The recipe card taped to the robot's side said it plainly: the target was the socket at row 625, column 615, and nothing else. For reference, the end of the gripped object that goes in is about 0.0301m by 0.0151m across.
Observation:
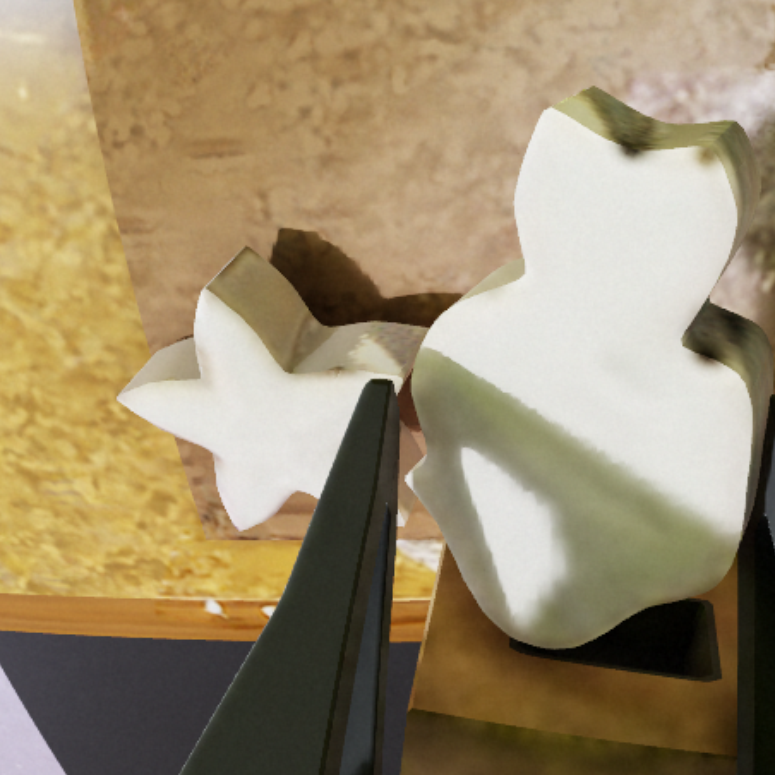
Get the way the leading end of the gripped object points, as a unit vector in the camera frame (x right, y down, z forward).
[-0.22, 0.81, 0.55]
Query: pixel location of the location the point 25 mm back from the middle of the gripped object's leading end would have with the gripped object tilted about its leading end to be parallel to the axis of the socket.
(563, 493)
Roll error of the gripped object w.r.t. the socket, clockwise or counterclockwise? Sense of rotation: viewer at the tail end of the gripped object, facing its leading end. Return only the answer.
clockwise
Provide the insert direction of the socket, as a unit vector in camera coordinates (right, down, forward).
[-0.21, 0.82, 0.53]
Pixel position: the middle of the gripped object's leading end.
(534, 613)
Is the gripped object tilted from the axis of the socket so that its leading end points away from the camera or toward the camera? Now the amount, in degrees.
1° away
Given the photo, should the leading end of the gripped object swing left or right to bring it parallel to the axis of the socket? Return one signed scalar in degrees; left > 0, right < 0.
-1
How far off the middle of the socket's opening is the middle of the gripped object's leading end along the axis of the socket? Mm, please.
4.0 mm
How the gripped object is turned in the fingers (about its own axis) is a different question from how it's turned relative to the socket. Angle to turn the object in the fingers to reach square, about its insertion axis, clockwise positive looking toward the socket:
-26°
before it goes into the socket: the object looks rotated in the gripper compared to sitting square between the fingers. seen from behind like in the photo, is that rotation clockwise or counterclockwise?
clockwise
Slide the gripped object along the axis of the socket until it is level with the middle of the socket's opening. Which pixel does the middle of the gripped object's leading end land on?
(530, 630)
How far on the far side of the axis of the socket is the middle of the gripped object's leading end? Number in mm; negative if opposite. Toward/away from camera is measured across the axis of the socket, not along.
-6.2
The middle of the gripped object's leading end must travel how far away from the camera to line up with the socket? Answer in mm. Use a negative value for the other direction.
6.2
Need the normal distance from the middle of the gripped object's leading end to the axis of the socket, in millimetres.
14.5
